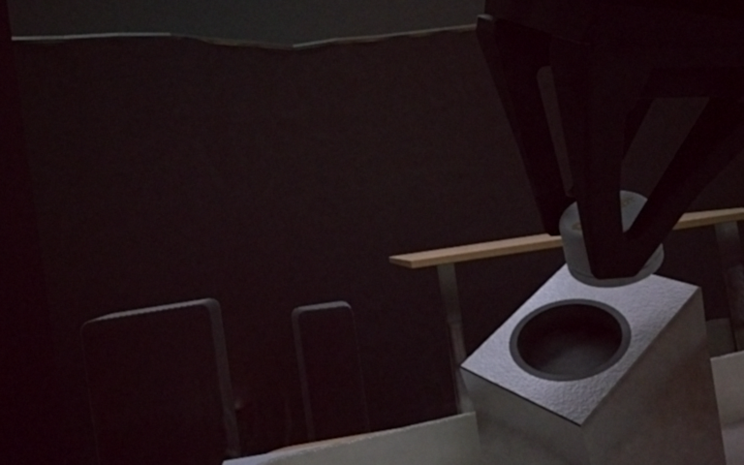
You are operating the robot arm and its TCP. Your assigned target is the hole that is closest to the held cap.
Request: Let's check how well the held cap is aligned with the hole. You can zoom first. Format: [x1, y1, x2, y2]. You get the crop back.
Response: [344, 65, 744, 465]
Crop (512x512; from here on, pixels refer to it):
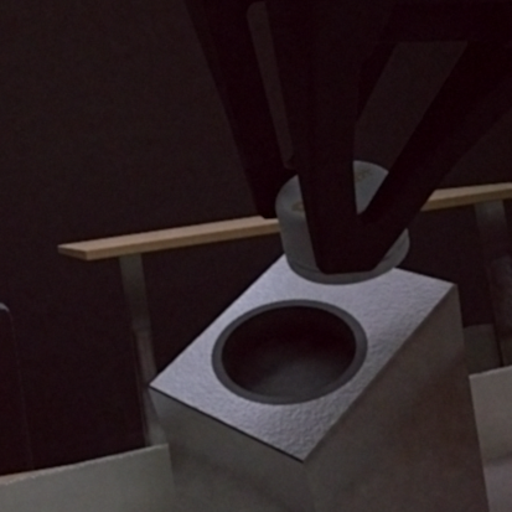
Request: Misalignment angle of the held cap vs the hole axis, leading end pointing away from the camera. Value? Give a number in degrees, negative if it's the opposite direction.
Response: -1.2
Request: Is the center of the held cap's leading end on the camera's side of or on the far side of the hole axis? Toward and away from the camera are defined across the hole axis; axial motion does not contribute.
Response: far side
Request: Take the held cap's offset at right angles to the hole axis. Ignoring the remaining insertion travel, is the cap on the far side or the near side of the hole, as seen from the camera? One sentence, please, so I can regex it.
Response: It is on the far side.
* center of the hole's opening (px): (286,348)
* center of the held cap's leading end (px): (346,249)
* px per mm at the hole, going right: 3.7
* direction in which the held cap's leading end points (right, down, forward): [0.34, 0.82, 0.46]
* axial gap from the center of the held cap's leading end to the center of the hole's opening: 22.4 mm
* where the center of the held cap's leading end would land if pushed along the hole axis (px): (358,313)
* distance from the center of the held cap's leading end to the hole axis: 22.9 mm
